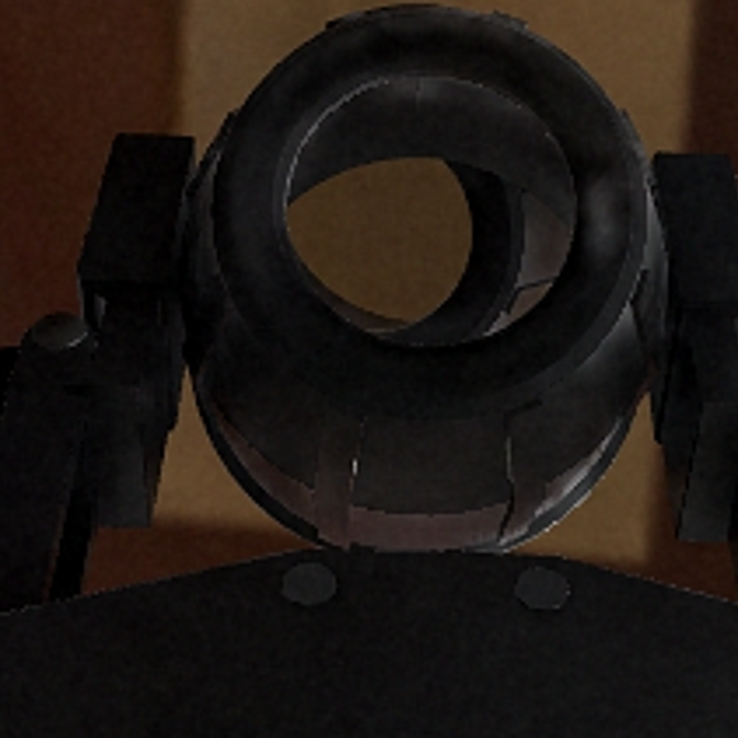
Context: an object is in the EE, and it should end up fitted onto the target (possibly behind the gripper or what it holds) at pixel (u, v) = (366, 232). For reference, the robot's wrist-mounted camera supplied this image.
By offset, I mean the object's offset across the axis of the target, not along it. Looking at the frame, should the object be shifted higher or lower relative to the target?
Higher
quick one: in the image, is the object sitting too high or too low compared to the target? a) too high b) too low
b
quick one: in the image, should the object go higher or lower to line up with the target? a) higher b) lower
a
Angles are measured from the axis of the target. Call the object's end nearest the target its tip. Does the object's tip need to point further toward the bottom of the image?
No
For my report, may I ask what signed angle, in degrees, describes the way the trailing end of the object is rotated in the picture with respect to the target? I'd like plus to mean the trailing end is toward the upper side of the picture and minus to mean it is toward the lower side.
+27°
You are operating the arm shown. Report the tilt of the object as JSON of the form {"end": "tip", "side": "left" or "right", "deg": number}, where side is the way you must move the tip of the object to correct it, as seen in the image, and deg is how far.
{"end": "tip", "side": "right", "deg": 8}
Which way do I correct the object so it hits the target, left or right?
left
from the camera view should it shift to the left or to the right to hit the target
to the left
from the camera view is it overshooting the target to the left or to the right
to the right
